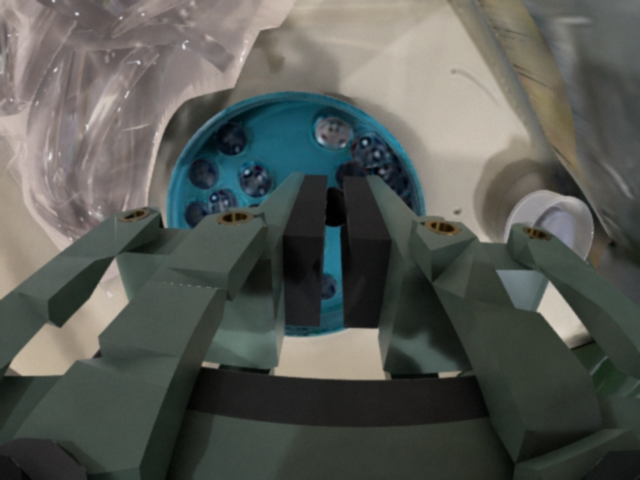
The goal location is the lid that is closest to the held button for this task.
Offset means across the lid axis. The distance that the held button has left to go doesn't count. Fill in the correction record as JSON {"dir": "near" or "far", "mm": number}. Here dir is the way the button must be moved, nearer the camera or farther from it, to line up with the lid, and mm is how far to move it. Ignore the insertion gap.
{"dir": "far", "mm": 14.6}

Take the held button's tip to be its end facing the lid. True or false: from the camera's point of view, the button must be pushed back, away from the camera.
True

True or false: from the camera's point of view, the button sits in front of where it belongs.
True

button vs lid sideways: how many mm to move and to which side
13.8 mm, left

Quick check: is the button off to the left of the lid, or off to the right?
It's off to the right.

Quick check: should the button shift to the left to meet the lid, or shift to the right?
It should shift to the left.

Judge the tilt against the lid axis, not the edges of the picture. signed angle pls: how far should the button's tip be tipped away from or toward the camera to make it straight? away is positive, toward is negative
-11°

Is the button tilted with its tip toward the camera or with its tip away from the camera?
It's tilted 11° with its tip away from the camera.
